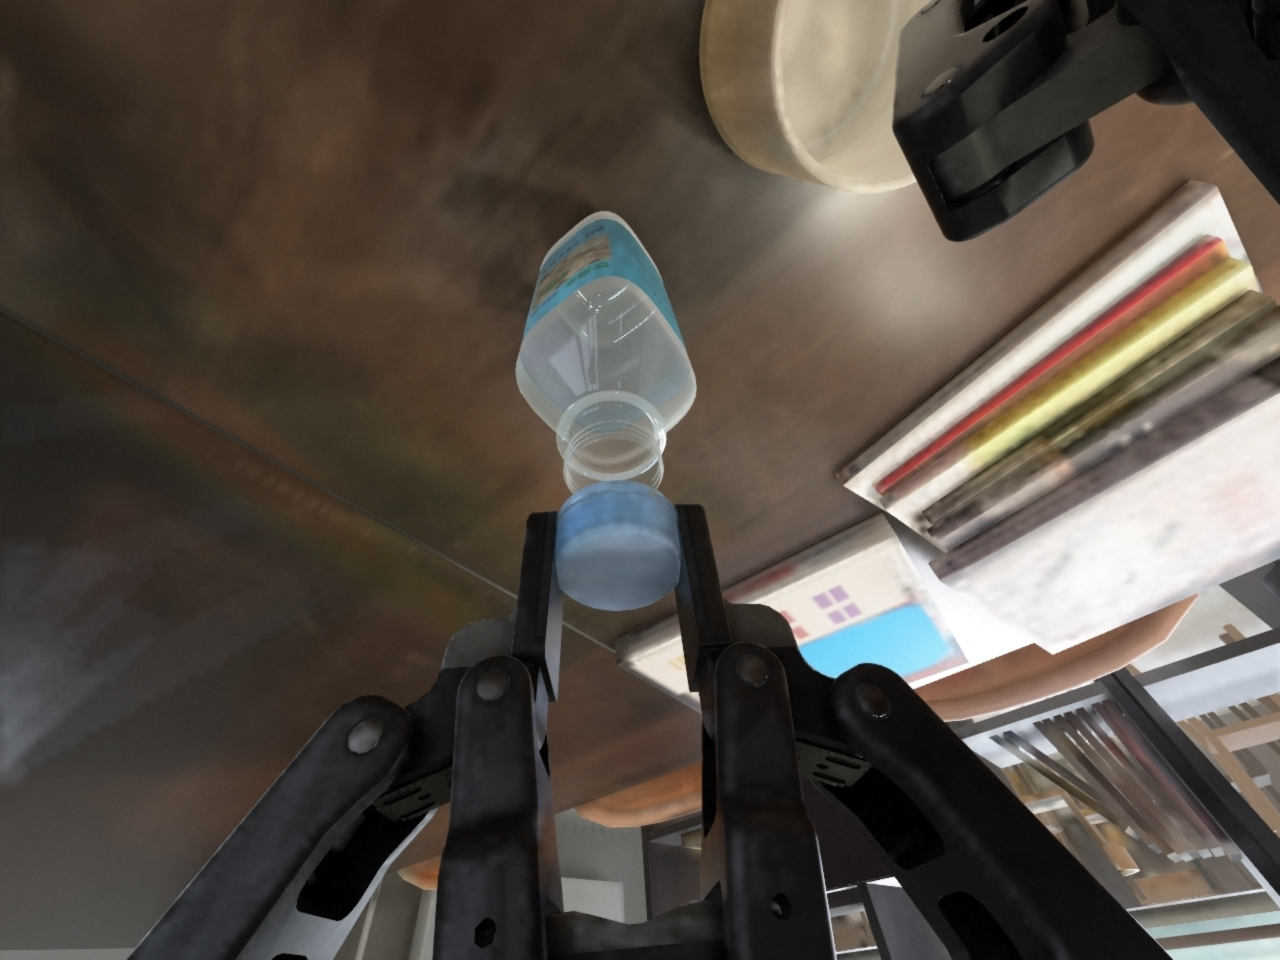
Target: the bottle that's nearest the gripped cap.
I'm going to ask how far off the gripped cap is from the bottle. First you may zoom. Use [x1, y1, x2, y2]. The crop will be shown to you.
[470, 400, 700, 630]
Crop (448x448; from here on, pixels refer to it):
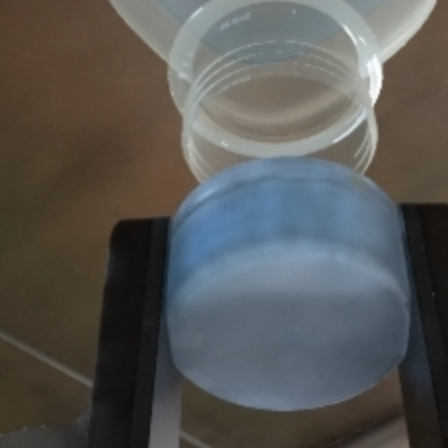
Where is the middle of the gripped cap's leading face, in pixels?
(287, 245)
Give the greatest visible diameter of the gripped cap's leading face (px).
236 px
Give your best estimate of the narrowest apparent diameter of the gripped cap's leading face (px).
168 px
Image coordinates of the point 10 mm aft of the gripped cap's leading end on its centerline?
(289, 302)
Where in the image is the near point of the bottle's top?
(275, 67)
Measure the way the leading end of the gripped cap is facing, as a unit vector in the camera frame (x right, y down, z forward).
[-0.06, -0.63, 0.78]
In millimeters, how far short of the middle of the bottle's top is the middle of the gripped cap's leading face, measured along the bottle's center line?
12.7 mm
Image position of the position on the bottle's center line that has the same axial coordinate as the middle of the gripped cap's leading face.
(284, 212)
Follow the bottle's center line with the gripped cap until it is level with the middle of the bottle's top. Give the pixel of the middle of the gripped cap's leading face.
(283, 179)
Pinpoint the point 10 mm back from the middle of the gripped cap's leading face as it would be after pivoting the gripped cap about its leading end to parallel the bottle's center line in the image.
(291, 304)
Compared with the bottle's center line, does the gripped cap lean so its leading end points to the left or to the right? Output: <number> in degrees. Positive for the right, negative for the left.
1
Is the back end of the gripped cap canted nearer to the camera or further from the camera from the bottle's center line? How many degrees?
Nearer, 3°
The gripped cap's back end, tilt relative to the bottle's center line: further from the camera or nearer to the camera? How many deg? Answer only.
Nearer, 3°
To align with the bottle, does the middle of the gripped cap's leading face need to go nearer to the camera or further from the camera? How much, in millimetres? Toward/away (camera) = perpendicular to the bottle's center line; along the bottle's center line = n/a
Nearer, 6.0 mm
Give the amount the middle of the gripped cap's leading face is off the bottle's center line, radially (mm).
6.0 mm
